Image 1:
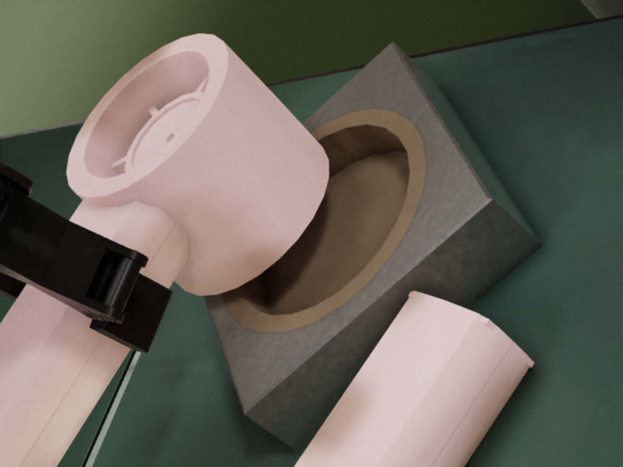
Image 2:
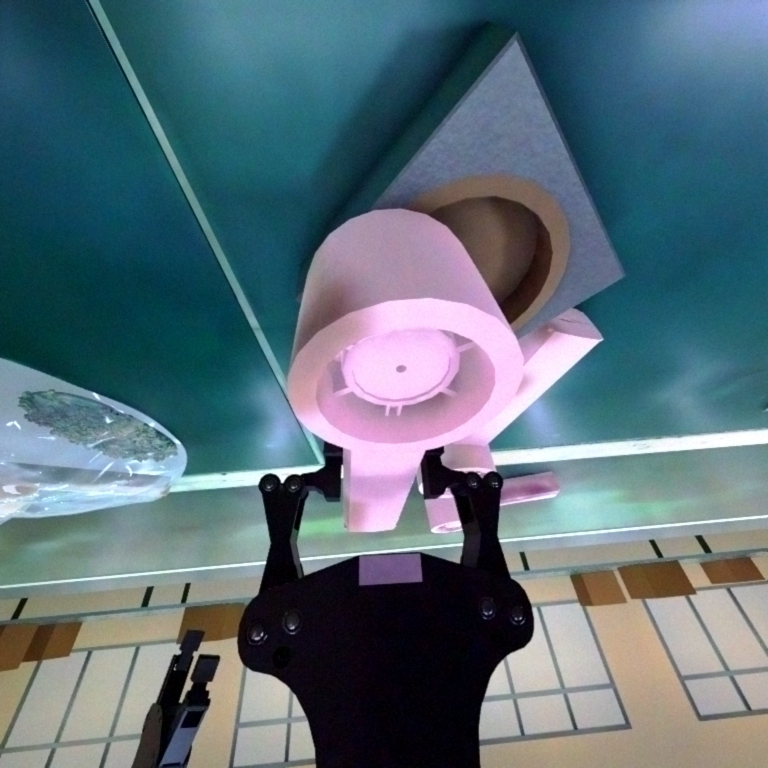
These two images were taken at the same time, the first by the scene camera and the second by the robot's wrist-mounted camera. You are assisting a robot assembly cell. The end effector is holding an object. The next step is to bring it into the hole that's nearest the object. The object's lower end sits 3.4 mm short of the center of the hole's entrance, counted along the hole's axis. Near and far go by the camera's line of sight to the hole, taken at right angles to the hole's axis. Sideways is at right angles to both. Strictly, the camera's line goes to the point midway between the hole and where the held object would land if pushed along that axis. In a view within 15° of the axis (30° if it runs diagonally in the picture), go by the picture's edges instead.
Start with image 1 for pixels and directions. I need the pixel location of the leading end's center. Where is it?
[249, 214]
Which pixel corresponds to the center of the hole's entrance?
[319, 217]
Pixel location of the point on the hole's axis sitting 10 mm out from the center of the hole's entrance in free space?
[297, 199]
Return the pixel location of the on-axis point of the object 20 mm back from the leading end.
[207, 173]
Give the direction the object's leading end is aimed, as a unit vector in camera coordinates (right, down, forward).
[0.60, 0.60, 0.53]
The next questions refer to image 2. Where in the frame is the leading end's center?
[389, 297]
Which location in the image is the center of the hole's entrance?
[461, 289]
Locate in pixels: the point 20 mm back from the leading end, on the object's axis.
[395, 331]
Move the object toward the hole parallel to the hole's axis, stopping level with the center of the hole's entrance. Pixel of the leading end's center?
[388, 291]
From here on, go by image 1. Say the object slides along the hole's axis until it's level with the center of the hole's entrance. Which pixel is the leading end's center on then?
[257, 220]
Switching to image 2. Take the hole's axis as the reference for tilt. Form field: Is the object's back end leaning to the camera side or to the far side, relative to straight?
The back end leans 5° to the camera side.
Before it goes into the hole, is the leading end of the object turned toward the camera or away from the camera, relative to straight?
away
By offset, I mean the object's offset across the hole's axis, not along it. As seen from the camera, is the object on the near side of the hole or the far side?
near
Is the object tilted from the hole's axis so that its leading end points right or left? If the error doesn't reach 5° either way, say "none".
none
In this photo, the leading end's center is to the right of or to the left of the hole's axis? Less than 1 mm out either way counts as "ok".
Left
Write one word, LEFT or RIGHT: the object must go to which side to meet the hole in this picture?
RIGHT
